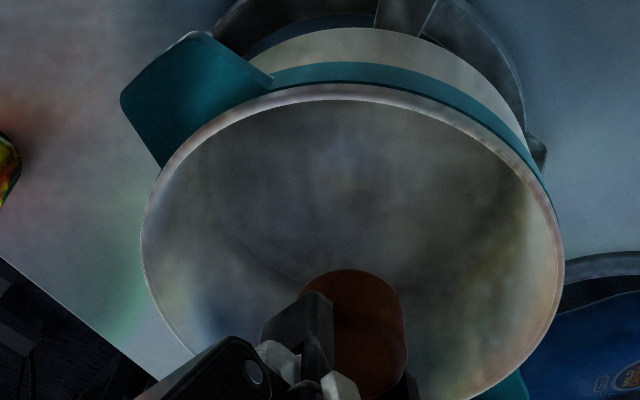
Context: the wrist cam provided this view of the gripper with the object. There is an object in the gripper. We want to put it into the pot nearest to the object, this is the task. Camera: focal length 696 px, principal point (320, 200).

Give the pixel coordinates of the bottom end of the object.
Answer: (348, 307)
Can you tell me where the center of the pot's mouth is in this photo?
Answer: (345, 283)
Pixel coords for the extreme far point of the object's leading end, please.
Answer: (343, 345)
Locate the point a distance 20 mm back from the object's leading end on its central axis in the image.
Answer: (347, 357)
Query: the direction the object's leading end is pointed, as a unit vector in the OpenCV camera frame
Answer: [0.04, -0.51, 0.86]
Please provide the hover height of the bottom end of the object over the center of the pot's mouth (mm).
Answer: 10 mm
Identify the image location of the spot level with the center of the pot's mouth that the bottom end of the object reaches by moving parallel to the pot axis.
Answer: (350, 284)
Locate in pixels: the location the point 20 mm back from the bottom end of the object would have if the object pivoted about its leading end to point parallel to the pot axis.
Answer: (341, 359)
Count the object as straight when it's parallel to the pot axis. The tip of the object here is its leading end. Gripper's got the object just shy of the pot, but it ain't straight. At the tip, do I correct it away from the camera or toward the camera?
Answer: Toward
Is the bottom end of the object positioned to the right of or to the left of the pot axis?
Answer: Right
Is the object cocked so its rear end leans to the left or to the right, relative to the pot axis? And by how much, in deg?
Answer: Right, 4 deg
